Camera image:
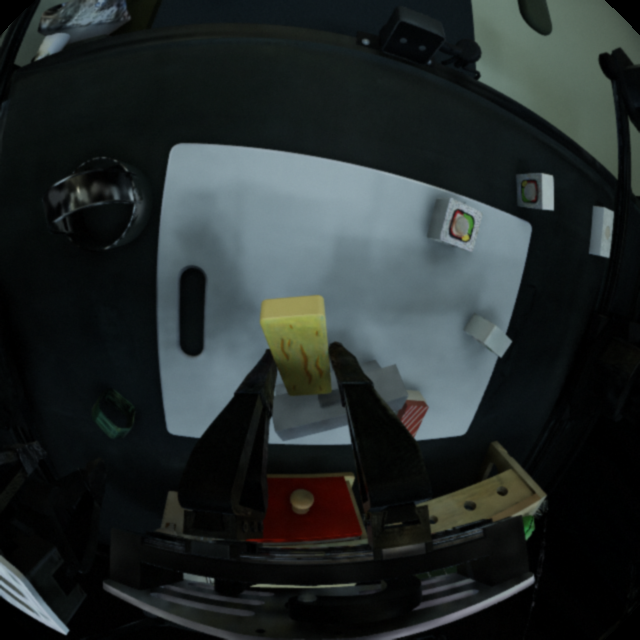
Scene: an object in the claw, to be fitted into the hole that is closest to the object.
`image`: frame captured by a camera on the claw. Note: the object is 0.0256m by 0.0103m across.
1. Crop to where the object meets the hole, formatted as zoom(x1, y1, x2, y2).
zoom(230, 290, 410, 470)
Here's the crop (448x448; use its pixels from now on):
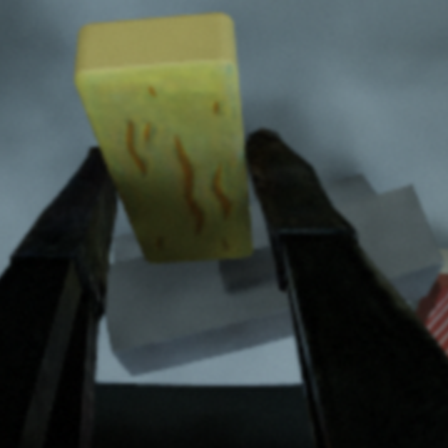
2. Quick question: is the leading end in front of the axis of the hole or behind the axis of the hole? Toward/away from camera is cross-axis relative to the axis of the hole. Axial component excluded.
In front
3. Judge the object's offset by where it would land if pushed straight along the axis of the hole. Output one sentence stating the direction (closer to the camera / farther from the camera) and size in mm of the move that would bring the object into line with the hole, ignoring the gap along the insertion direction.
Move it 4 mm farther from the camera.
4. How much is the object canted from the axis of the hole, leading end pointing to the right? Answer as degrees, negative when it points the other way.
0
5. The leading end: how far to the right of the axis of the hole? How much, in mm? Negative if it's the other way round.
-16
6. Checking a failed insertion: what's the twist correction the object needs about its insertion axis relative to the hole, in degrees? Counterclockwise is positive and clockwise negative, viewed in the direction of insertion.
11°
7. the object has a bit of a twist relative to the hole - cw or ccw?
cw
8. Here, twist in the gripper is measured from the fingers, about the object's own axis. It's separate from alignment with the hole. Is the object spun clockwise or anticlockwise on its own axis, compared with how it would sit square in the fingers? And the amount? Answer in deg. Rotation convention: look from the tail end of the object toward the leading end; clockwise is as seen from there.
Anticlockwise, 1°
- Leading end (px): (199, 242)
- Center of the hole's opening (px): (266, 264)
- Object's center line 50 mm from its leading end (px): (172, 130)
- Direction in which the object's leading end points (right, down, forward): [0.07, 0.60, 0.80]
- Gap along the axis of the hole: 32 mm
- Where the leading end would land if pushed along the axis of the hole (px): (210, 287)
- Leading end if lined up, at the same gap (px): (263, 216)
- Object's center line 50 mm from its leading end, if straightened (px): (171, 133)
